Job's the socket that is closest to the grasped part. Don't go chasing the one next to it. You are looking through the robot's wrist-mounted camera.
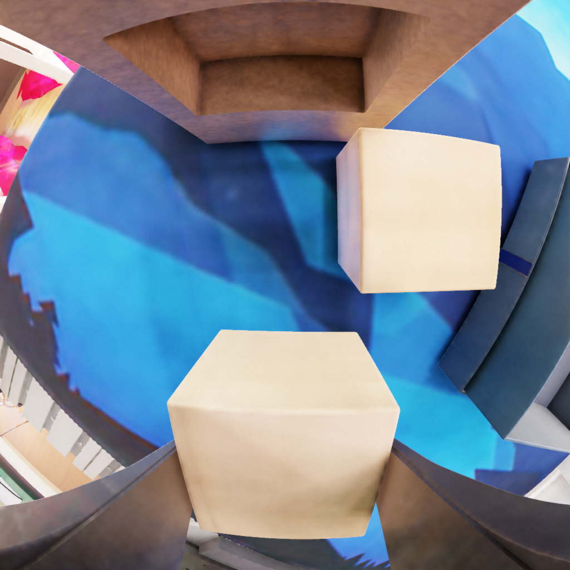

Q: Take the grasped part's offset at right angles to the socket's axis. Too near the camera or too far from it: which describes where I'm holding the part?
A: Too far from it.
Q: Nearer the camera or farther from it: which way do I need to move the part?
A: Nearer the camera.
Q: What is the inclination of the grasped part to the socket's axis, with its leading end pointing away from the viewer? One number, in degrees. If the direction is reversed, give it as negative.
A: 4
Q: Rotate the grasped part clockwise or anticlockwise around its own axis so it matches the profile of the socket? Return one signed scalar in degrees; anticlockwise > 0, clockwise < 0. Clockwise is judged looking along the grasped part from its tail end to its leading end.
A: 0
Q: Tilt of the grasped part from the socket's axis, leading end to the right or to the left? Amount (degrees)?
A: 0 degrees
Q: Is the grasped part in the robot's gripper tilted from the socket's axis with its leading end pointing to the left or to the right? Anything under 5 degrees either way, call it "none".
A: none
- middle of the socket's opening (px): (271, 73)
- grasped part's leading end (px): (286, 360)
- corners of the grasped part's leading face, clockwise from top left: (220, 328), (357, 331), (401, 408), (165, 401)
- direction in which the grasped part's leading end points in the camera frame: [0.01, -0.98, -0.18]
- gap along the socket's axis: 86 mm
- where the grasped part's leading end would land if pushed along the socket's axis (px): (286, 86)
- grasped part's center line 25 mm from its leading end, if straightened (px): (285, 418)
